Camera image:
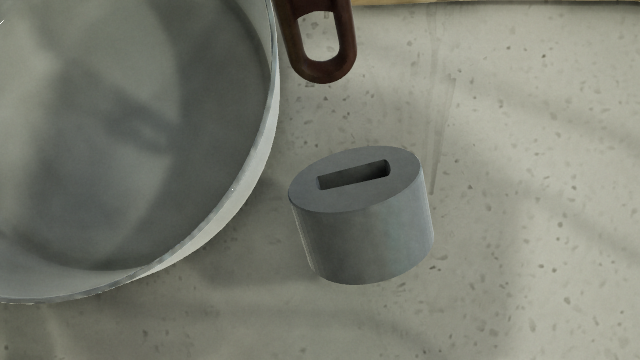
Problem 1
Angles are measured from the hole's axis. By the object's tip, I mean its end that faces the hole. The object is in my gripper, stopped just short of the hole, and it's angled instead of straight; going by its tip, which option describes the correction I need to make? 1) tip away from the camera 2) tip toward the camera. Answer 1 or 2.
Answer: 2
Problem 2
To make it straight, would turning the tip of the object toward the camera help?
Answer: Yes
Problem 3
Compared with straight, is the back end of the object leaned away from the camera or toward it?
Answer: Toward the camera
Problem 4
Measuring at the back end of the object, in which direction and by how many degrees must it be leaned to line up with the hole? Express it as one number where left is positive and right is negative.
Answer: +2°
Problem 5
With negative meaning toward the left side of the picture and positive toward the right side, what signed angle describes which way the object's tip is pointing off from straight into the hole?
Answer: -2°
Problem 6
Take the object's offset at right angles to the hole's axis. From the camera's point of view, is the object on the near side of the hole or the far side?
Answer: The near side.
